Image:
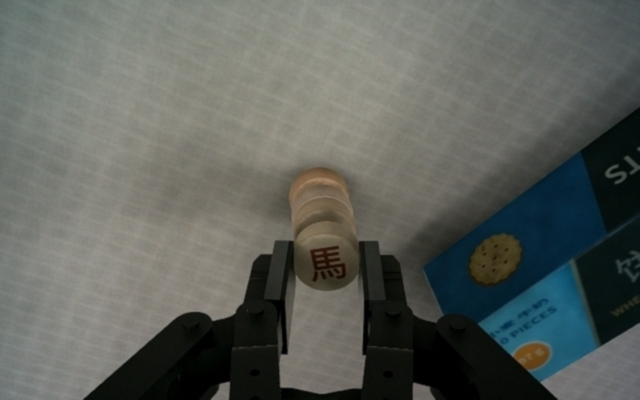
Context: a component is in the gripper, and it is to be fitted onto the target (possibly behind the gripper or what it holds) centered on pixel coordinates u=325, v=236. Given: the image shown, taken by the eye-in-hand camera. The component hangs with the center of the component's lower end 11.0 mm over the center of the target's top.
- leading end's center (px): (326, 248)
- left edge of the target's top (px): (294, 241)
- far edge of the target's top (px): (329, 261)
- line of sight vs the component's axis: 32°
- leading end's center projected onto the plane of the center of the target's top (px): (324, 232)
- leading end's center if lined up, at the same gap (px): (327, 253)
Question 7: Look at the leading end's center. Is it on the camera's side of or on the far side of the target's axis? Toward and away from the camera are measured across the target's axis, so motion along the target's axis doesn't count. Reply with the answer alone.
camera's side
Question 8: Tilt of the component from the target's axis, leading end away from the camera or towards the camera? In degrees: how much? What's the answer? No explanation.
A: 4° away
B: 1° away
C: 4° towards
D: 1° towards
A
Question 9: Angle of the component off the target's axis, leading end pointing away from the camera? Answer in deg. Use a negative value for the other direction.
4
